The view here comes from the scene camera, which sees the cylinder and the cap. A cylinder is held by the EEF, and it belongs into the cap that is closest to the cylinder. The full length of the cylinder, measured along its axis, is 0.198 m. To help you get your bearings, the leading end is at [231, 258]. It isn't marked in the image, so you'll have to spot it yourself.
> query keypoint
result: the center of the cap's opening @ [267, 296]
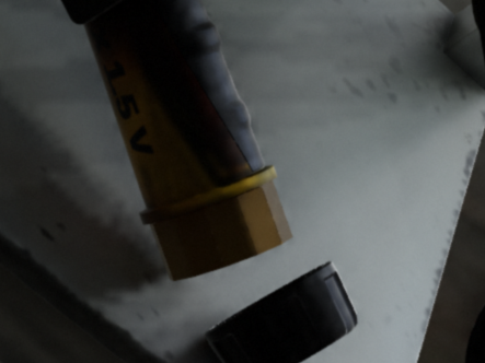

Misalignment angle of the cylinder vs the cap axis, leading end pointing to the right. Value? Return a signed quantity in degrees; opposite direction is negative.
-10
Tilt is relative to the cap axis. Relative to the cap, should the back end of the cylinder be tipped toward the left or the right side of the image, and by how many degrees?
Toward the left side, 10 degrees
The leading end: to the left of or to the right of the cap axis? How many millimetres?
4.3 mm left
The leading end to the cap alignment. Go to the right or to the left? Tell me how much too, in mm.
4.3 mm right
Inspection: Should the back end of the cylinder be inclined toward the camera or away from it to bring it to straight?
The back end should be inclined 6° away from the camera.
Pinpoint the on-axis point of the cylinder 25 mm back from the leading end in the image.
[206, 191]
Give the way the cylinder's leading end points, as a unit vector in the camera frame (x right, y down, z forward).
[0.33, 0.93, 0.12]
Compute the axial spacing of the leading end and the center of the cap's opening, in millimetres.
18.2
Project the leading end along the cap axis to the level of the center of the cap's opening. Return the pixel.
[257, 302]
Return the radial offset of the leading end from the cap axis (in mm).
5.5
